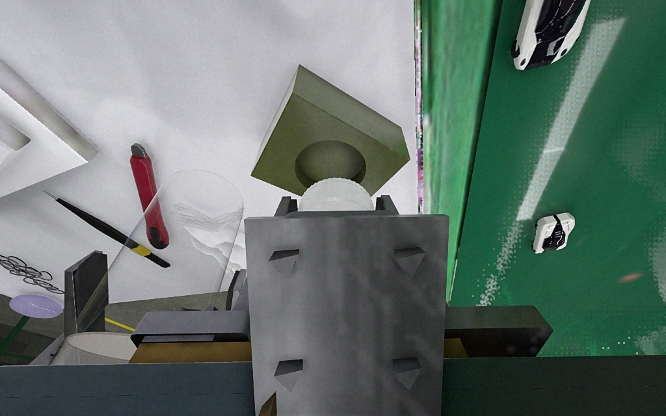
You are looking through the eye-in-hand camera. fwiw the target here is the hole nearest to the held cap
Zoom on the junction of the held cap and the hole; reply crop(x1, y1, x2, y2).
crop(230, 90, 400, 260)
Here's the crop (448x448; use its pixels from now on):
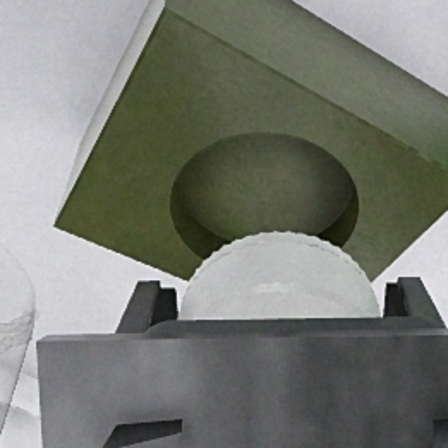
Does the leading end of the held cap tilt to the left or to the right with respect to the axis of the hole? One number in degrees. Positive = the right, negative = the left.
-1.0
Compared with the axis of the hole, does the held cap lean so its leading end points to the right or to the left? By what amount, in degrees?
left, 1.0°
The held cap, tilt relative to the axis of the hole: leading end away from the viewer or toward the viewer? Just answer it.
away
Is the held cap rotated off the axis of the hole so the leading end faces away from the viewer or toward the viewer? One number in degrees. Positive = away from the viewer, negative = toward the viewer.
14.0
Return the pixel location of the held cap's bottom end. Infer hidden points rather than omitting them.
[279, 316]
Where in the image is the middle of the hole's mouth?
[264, 212]
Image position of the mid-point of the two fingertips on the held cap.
[279, 335]
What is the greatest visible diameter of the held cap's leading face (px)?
195 px
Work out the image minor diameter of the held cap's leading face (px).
159 px
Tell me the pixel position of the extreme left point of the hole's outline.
[170, 210]
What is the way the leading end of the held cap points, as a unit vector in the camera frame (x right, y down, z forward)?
[-0.01, -0.57, 0.82]
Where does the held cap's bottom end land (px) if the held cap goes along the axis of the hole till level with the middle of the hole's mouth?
[279, 214]
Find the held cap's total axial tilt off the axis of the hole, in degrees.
14.0°
